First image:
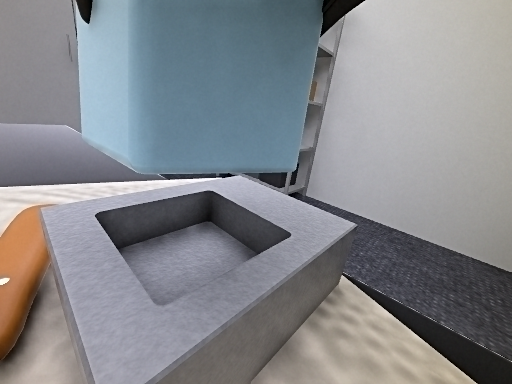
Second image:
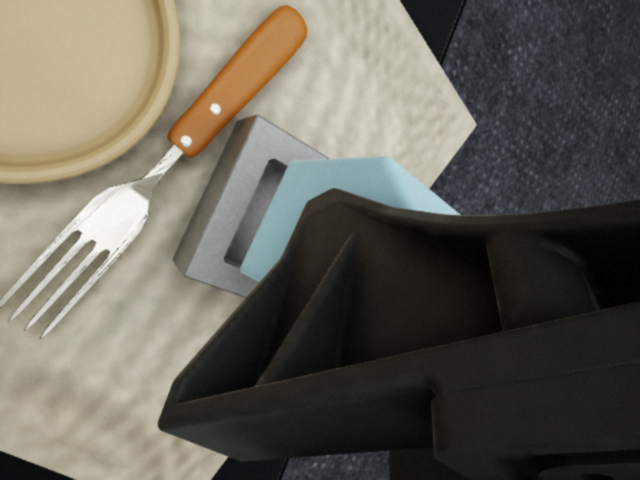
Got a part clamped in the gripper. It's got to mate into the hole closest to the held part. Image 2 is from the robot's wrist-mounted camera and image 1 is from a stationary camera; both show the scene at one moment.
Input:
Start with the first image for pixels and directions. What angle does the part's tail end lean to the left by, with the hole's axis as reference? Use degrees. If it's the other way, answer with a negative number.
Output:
-2

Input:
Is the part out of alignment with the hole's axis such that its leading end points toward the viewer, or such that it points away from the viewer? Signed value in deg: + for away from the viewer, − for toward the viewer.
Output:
-7

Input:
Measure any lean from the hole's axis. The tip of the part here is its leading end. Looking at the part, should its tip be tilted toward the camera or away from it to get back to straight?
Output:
away

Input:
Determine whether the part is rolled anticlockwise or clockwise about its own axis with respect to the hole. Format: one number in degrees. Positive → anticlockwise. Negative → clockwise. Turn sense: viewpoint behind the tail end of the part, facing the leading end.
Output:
-2

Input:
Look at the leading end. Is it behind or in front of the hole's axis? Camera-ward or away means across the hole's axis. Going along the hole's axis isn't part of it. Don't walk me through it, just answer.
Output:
in front

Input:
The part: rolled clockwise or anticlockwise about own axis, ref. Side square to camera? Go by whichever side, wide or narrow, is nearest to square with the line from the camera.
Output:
anticlockwise
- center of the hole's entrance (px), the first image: (195, 224)
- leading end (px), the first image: (190, 158)
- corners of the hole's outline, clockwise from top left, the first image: (92, 213), (210, 189), (294, 234), (158, 309)
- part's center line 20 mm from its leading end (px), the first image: (195, 88)
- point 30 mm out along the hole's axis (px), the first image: (198, 139)
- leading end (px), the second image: (308, 238)
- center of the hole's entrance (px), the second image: (292, 230)
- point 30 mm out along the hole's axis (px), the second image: (321, 241)
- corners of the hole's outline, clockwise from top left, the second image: (270, 156), (354, 203), (311, 296), (221, 261)
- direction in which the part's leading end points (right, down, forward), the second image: [-0.56, -0.14, 0.82]
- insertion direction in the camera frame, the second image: [-0.45, -0.17, 0.87]
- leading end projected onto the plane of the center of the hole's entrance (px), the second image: (286, 229)
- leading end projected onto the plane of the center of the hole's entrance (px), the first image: (188, 227)
